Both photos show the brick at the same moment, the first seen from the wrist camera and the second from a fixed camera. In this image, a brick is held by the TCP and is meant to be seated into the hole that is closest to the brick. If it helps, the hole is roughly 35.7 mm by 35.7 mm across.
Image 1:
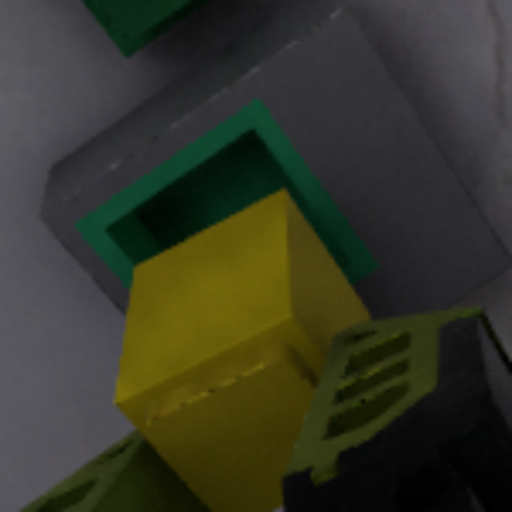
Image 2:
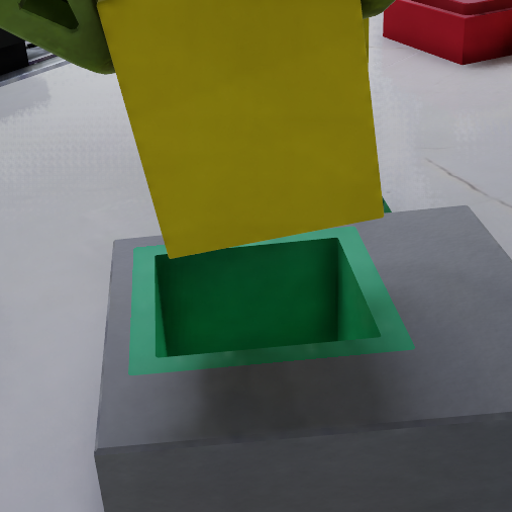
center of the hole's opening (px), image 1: (231, 246)
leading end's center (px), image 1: (254, 290)
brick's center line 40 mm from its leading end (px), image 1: (255, 433)
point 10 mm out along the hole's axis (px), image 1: (233, 267)
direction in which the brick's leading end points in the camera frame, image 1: [-0.08, -0.56, 0.82]
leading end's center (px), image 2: (266, 187)
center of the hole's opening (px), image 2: (255, 291)
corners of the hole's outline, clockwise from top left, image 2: (154, 255), (337, 237), (381, 337), (155, 358)
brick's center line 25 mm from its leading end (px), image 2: (236, 38)
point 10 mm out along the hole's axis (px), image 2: (252, 240)
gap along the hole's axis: 20.3 mm
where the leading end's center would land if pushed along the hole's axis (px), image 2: (271, 296)
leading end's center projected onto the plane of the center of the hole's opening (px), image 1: (247, 247)
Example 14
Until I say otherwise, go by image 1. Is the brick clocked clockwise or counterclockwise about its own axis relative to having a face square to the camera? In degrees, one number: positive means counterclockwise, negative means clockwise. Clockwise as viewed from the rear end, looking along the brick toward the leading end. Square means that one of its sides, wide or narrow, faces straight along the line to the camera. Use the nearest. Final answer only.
31
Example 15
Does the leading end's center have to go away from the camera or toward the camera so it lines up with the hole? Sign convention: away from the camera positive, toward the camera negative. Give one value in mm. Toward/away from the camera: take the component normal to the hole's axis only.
-0.7
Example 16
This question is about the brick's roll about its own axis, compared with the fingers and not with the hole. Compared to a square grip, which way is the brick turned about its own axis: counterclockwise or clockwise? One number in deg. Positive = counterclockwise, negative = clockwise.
1
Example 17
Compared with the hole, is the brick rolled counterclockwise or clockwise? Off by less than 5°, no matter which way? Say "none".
none
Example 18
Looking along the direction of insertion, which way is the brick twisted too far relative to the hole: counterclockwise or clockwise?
clockwise
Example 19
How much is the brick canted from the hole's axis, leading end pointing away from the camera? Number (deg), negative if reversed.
-8
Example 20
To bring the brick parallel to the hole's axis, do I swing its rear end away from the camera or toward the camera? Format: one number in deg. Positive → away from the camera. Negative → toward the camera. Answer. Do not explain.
-8
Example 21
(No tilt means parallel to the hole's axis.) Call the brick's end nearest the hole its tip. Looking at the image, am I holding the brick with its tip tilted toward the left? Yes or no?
No
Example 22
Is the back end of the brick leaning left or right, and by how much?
Left, 5°
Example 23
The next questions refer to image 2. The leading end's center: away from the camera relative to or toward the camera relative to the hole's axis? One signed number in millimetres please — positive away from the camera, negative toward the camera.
-1.9
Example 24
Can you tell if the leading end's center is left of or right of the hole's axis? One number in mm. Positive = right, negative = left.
2.6
